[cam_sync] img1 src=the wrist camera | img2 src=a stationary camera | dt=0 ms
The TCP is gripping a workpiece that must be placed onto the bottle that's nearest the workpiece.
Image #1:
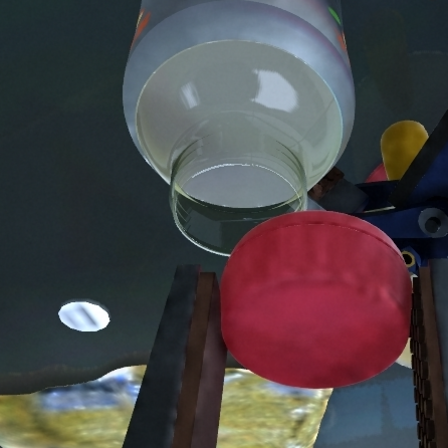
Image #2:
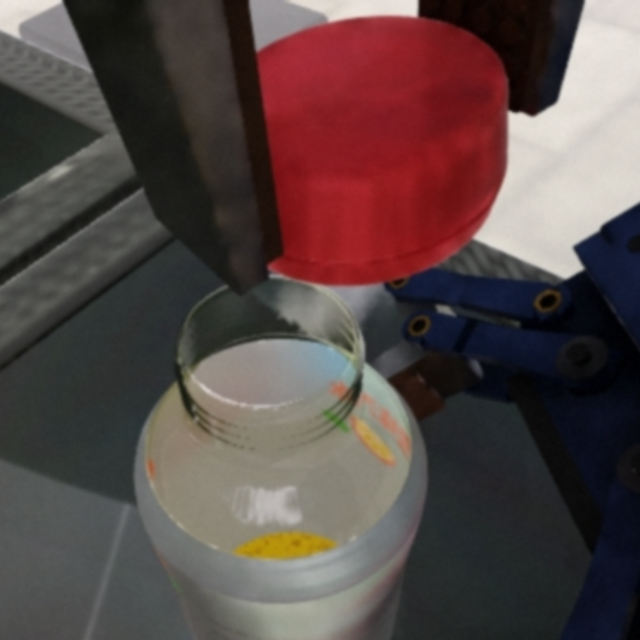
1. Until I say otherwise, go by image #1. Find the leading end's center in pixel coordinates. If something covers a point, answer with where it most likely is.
(316, 272)

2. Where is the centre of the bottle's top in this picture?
(238, 213)

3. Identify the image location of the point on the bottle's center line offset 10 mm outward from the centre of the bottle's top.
(238, 245)

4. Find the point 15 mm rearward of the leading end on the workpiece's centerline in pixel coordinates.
(315, 327)

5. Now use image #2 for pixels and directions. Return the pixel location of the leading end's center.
(356, 201)

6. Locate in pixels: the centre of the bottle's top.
(266, 337)

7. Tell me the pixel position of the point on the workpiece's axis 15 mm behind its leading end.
(352, 105)

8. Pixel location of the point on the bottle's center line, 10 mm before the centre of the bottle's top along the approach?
(262, 292)

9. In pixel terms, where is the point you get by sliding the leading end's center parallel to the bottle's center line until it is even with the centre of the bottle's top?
(352, 294)

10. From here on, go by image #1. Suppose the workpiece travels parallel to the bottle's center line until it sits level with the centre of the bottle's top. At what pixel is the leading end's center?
(312, 211)

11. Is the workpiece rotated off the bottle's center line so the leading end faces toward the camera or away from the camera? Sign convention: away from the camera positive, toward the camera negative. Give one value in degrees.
2.3

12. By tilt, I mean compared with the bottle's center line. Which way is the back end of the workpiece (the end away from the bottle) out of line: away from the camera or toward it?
Toward it

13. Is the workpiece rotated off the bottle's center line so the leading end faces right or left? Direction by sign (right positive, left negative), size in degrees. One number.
3.8

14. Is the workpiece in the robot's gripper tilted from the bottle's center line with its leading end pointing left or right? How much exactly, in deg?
Right, 3.8°
